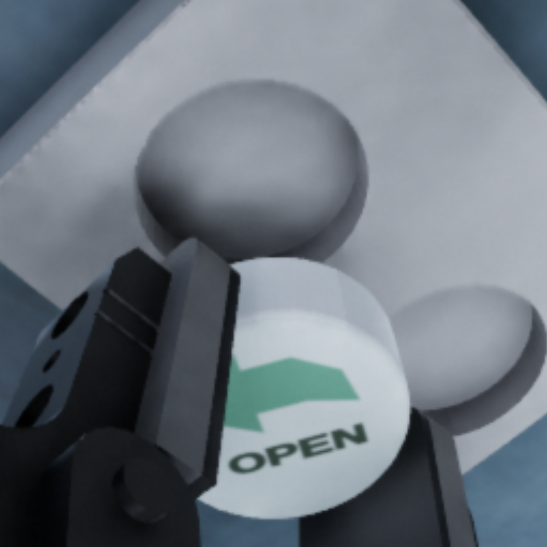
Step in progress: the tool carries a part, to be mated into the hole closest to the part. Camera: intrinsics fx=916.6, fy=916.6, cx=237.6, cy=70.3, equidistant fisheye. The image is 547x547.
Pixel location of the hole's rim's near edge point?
(233, 80)
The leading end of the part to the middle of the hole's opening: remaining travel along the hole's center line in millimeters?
26.5 mm
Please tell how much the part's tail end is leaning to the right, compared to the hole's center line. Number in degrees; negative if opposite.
-2
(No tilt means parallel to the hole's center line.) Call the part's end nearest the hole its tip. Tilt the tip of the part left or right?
Left
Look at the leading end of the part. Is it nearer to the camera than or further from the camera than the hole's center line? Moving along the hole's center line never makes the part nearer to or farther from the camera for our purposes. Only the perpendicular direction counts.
further
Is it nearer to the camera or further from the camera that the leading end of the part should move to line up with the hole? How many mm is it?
nearer, 12.0 mm
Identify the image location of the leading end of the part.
(274, 364)
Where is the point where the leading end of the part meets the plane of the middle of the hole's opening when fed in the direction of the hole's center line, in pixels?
(256, 257)
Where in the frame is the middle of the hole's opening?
(252, 189)
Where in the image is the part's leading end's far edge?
(289, 456)
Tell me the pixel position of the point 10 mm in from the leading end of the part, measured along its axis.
(277, 408)
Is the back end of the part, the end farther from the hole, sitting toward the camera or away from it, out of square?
Toward the camera
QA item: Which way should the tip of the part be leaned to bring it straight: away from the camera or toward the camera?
The tip should be leaned 6° toward the camera.
